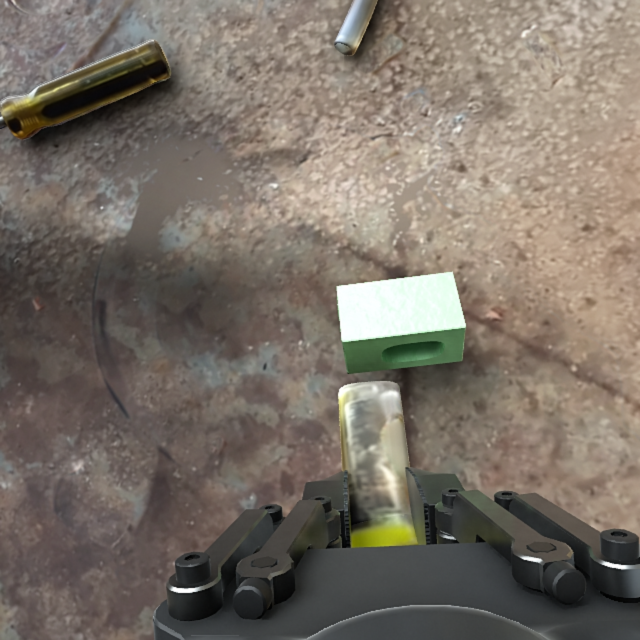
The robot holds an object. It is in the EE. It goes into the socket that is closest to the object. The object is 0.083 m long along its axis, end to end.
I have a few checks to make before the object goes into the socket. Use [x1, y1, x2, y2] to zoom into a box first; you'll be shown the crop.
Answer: [190, 250, 570, 630]
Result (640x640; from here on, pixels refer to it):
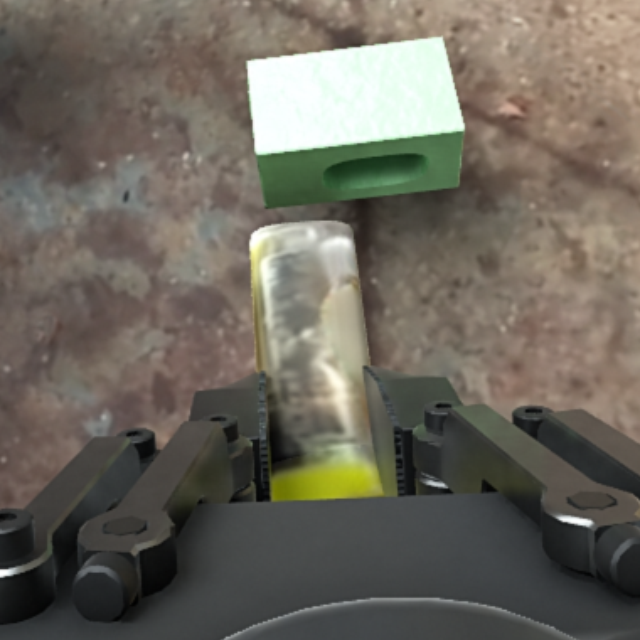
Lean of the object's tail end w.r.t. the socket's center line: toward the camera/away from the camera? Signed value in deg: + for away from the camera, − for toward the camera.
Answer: -7
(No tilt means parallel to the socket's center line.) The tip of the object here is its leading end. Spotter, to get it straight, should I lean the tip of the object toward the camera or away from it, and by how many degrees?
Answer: Toward the camera, 7°
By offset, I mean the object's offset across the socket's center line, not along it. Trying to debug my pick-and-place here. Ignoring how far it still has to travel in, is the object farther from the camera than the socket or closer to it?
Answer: Farther
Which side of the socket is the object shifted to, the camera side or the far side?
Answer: The far side, 5.5 mm.
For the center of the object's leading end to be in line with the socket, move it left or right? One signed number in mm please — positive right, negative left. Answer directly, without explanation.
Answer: 19.8
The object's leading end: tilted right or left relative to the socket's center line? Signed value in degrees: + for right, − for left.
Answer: 0
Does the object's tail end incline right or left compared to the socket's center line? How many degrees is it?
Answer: 0°
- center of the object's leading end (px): [300, 234]
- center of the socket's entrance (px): [375, 171]
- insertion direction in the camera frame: [-0.06, -0.79, 0.61]
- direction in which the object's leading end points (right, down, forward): [-0.03, -0.72, 0.69]
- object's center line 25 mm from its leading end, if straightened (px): [311, 330]
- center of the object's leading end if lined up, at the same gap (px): [382, 210]
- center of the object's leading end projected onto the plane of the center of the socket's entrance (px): [295, 195]
